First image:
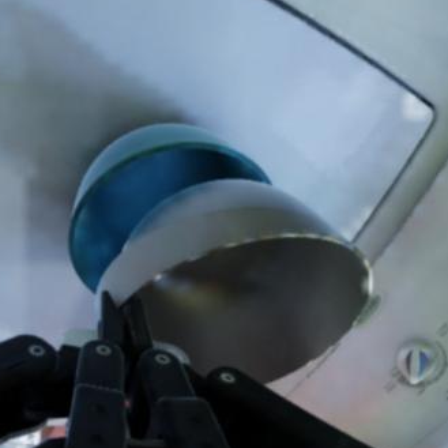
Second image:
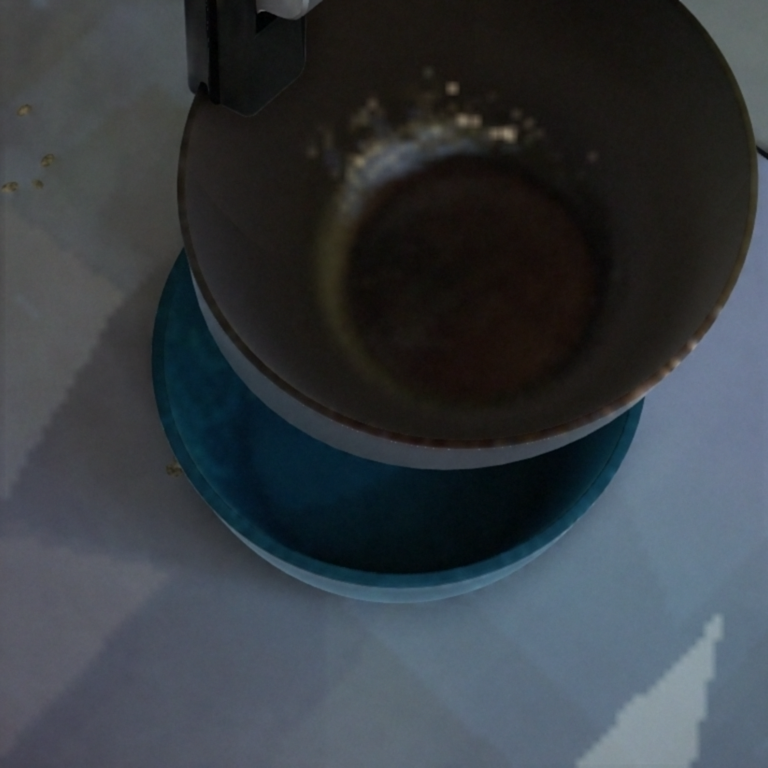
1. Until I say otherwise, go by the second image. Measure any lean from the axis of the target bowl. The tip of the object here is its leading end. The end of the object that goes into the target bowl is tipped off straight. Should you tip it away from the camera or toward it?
toward
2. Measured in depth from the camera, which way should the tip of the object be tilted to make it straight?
Toward the camera
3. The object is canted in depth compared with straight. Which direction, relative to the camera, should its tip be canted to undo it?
Toward the camera
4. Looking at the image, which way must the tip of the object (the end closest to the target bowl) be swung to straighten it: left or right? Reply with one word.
left
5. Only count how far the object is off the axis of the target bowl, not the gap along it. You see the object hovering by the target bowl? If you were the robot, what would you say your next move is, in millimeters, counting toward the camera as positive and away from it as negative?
+10 mm
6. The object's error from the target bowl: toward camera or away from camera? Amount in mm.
Away from camera, 10 mm.
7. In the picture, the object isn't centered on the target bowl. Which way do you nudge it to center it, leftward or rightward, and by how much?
Leftward, 15 mm
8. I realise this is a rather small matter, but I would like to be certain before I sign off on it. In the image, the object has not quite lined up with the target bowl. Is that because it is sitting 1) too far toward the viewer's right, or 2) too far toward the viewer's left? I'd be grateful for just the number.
1
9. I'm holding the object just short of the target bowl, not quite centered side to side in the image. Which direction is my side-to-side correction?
Leftward.
